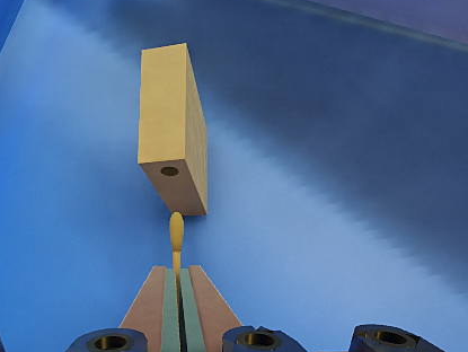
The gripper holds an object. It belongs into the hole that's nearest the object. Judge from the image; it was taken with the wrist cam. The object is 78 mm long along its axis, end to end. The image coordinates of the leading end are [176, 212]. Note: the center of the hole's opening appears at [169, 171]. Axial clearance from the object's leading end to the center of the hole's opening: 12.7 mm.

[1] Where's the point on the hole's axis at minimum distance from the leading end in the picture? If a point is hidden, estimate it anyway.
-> [169, 207]
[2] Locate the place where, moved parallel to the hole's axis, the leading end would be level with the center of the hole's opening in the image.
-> [177, 177]
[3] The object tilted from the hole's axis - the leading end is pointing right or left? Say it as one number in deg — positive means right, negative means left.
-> -1.3
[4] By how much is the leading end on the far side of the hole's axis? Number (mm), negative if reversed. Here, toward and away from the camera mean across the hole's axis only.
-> 3.9
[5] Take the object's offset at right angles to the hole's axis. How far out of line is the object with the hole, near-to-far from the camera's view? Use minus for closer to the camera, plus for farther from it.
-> +3.9 mm
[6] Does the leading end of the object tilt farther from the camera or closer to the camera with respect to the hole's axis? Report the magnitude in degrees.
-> closer, 11.3°
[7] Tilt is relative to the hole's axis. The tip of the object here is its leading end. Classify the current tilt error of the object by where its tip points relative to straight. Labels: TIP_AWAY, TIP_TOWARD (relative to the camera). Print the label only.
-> TIP_TOWARD
